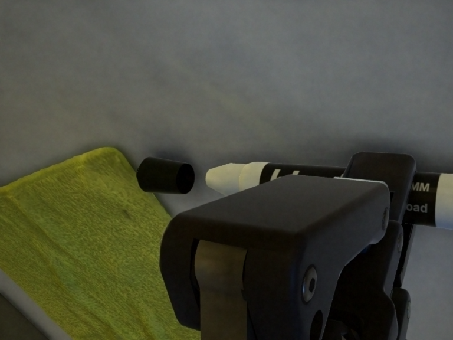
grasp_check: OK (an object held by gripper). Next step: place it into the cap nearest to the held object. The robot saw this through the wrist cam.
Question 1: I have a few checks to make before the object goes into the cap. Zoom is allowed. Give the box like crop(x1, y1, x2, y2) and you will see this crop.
crop(130, 100, 290, 260)
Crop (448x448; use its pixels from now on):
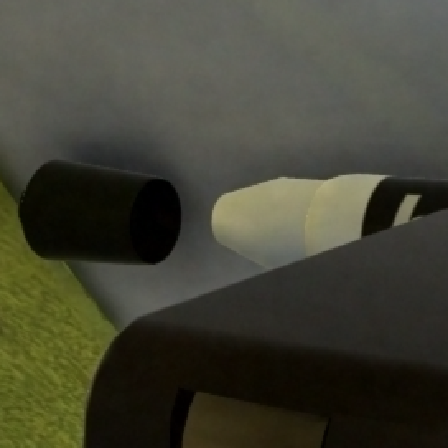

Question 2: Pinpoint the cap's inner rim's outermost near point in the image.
(128, 218)

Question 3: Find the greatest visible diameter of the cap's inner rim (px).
85

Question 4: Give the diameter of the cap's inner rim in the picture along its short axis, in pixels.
51

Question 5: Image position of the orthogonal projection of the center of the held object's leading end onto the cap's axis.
(255, 232)

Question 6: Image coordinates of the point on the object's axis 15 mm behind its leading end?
(308, 227)

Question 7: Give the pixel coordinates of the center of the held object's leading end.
(226, 219)

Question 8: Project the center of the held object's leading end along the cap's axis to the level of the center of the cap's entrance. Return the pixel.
(123, 207)

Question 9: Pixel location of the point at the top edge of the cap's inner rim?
(159, 178)

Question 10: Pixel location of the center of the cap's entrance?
(155, 221)

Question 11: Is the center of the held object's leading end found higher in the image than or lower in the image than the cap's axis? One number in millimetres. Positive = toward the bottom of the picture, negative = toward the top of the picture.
-1.6

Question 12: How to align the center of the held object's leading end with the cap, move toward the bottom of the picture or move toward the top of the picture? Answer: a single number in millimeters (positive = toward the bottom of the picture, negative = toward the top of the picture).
1.6

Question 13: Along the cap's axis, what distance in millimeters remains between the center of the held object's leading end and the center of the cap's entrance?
20.5 mm

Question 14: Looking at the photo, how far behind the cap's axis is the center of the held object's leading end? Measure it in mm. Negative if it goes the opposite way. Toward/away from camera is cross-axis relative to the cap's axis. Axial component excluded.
-9.2

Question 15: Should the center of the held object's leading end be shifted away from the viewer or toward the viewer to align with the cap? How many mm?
9.2 mm away

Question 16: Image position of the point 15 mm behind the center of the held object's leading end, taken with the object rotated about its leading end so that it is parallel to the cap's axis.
(308, 228)

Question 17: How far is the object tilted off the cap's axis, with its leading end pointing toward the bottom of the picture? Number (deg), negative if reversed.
1

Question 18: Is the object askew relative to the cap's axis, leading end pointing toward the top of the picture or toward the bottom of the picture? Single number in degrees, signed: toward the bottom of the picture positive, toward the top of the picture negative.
1
